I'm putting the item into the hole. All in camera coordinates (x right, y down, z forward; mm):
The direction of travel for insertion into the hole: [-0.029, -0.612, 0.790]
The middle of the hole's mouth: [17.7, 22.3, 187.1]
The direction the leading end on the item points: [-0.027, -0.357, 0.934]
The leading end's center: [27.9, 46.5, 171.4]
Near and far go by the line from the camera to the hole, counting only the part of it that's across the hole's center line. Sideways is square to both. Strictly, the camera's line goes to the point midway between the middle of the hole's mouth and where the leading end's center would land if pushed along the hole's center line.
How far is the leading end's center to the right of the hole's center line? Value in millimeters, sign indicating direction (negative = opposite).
7.5

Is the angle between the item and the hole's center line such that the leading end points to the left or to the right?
Left

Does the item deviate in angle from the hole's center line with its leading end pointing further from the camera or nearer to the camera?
Further

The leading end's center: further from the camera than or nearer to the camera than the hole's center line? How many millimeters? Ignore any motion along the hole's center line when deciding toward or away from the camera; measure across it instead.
Further, 11.1 mm
